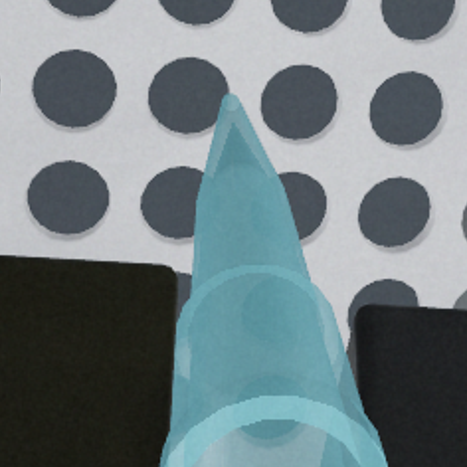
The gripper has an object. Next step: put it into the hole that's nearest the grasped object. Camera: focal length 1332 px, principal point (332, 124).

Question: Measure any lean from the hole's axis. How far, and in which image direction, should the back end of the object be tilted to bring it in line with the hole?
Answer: 5° to the right
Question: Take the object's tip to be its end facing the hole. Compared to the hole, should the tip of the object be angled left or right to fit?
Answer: Left.
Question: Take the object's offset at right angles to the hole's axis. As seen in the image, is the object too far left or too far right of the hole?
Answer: Too far right
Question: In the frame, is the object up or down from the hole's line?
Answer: It's up from the line in the frame.
